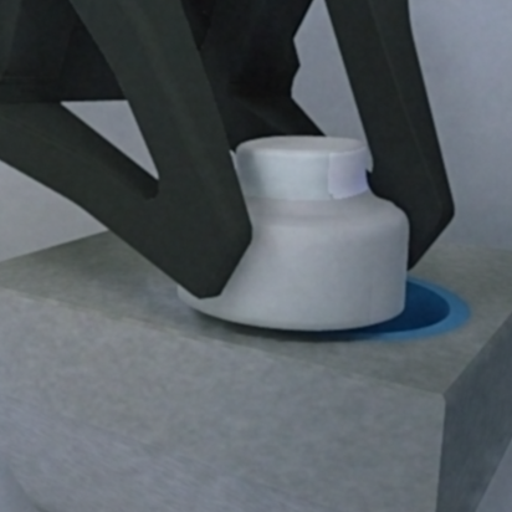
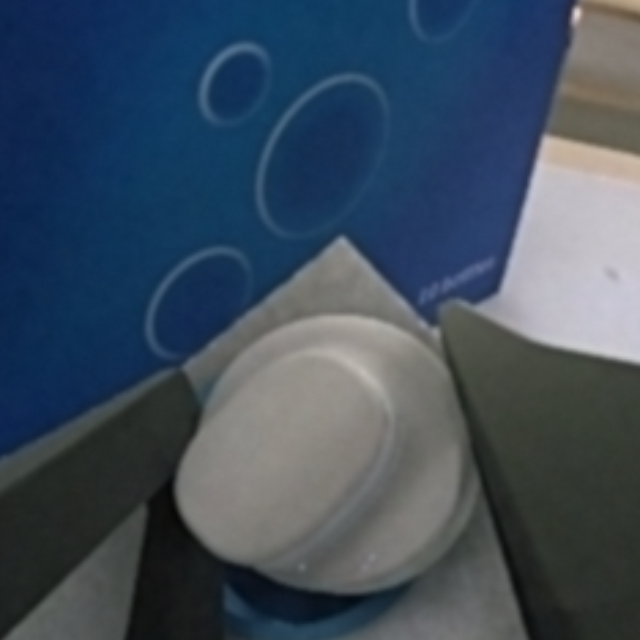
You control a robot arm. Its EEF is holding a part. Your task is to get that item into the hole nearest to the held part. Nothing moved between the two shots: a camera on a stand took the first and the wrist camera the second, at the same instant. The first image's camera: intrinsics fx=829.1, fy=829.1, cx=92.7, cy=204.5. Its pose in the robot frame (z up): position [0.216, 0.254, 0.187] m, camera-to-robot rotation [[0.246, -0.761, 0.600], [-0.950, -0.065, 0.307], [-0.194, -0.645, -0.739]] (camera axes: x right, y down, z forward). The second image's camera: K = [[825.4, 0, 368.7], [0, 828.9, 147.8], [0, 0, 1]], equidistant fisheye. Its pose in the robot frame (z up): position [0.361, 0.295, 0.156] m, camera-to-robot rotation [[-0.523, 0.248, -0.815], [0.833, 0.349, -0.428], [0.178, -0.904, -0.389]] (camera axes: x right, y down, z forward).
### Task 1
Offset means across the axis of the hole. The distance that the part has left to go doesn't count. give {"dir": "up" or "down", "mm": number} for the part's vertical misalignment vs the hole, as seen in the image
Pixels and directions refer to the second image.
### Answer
{"dir": "up", "mm": 3.4}

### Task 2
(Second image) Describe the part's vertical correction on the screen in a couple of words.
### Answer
Move it down

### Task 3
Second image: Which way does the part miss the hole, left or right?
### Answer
right

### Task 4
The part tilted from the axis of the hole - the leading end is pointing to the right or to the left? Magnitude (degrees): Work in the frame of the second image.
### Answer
0.0 degrees

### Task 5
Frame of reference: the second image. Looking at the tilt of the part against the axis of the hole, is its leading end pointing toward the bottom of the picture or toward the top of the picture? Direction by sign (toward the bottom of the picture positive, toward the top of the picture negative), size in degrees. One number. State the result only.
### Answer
-1.6
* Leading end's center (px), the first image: (287, 297)
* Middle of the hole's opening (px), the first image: (329, 295)
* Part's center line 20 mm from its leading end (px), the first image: (292, 168)
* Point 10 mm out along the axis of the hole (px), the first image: (333, 234)
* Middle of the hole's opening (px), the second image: (287, 494)
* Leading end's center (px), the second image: (351, 466)
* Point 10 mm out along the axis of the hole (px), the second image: (263, 480)
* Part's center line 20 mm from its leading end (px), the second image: (312, 435)
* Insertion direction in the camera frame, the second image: [0.19, 0.54, 0.82]
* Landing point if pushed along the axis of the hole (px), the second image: (353, 468)
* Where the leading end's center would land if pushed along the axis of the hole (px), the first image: (286, 305)

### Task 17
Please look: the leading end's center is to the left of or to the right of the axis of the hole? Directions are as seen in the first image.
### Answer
Left
